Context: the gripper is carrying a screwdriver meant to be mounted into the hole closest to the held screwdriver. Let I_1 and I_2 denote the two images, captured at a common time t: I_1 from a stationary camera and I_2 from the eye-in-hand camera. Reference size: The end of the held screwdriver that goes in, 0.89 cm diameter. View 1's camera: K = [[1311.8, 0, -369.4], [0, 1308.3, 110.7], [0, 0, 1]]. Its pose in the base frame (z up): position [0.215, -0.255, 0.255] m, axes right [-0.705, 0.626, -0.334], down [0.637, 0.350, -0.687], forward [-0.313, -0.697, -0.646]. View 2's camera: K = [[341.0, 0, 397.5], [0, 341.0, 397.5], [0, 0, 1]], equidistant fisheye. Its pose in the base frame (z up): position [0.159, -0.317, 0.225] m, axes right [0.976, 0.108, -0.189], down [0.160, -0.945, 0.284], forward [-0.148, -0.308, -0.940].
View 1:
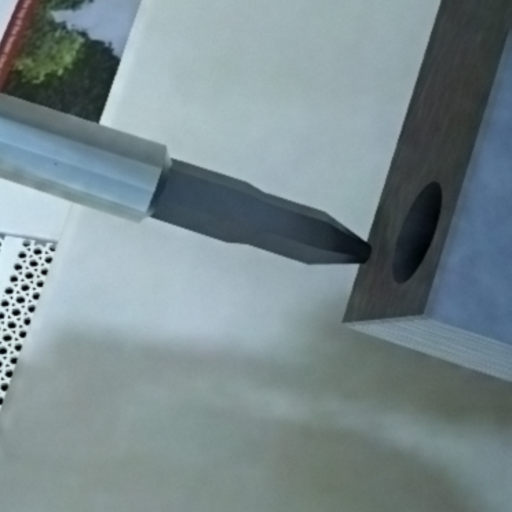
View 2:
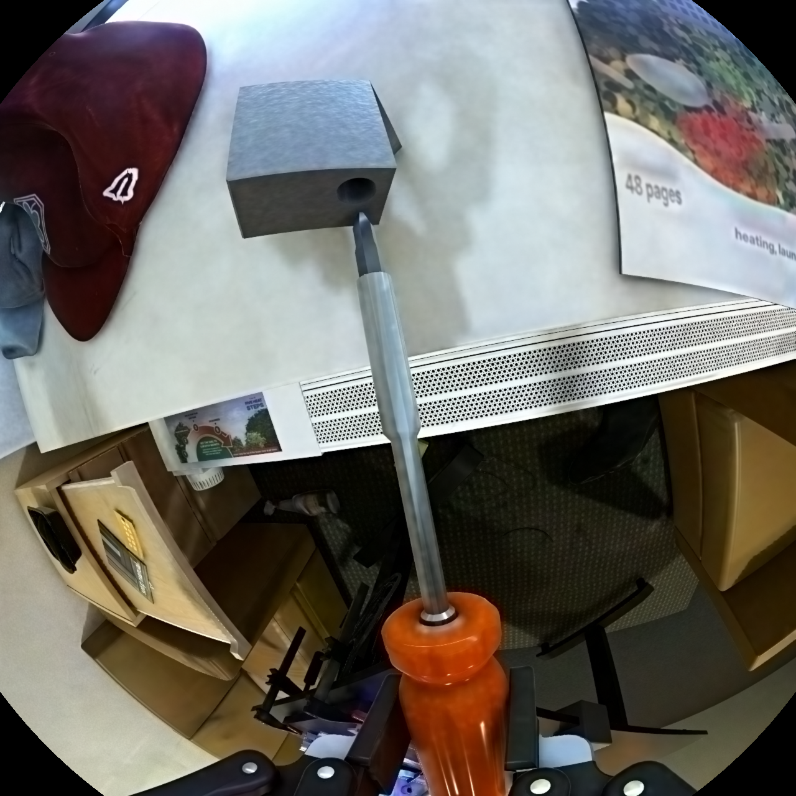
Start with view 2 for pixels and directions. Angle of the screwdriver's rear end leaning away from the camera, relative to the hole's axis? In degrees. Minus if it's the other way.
0
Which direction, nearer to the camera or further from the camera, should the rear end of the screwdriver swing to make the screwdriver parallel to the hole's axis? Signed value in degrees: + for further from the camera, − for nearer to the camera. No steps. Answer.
0
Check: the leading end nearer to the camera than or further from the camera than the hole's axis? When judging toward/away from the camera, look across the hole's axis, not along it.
Further
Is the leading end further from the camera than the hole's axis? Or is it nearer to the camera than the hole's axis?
Further
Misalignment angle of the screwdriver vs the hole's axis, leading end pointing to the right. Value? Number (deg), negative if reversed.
0
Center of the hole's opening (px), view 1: (416, 232)
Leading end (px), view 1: (367, 254)
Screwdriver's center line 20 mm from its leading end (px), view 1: (167, 189)
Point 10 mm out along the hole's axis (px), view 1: (306, 198)
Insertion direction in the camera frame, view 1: [0.91, 0.31, -0.27]
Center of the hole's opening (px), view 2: (356, 191)
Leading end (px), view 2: (360, 214)
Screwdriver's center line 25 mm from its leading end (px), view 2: (375, 292)
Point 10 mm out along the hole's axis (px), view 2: (362, 220)
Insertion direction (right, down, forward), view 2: [-0.19, -0.97, 0.11]
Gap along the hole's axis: 1.4 mm
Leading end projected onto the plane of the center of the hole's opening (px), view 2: (360, 210)
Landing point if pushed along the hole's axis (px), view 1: (382, 259)
